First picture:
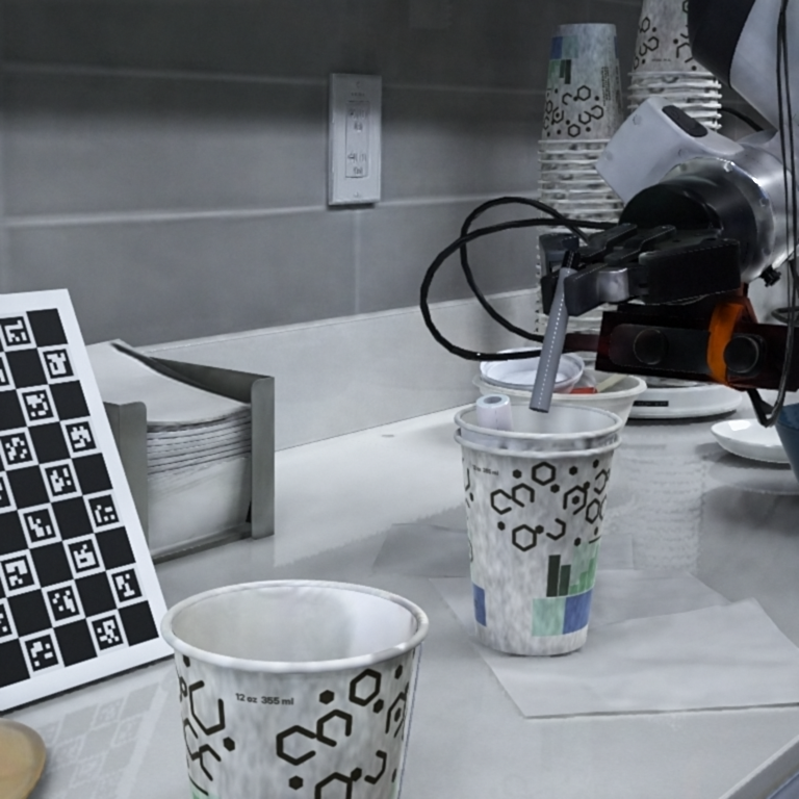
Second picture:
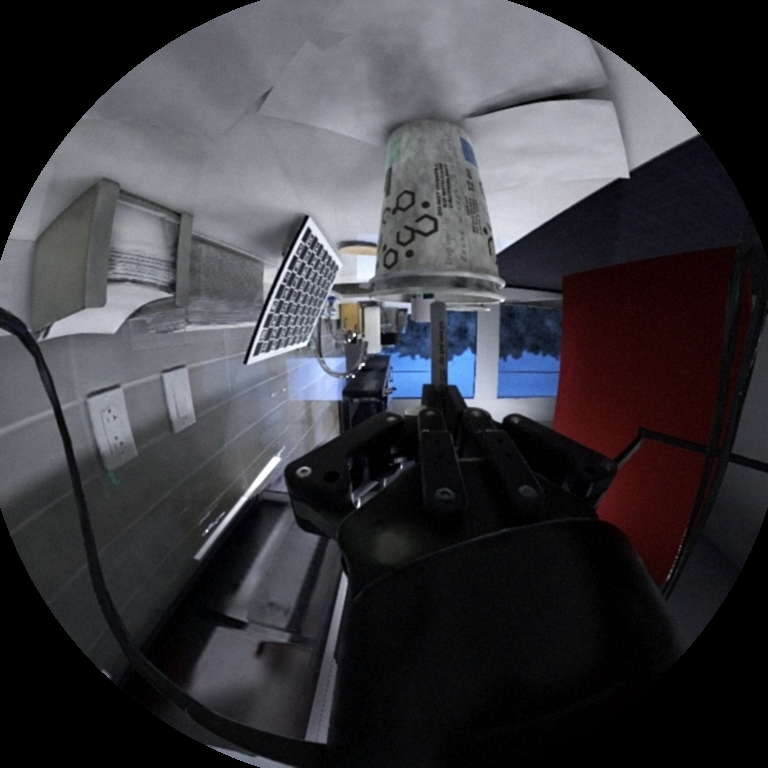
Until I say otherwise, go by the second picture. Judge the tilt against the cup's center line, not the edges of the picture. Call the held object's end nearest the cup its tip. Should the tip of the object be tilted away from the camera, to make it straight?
No
